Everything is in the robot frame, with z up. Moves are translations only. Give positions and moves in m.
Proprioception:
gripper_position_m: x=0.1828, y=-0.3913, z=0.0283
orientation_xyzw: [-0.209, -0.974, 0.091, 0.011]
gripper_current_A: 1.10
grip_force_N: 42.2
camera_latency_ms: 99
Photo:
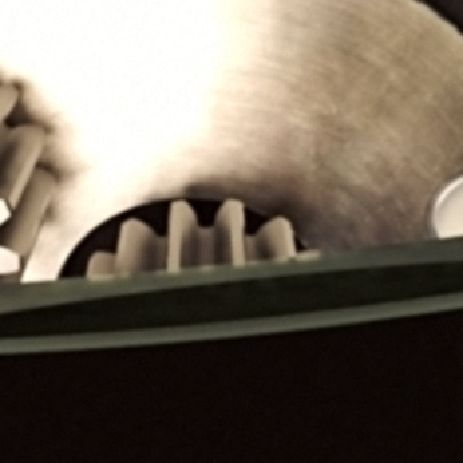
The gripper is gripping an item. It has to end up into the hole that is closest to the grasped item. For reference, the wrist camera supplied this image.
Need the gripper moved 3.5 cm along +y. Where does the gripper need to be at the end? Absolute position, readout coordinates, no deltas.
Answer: x=0.1828, y=-0.3563, z=0.0283

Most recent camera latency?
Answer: 99 ms
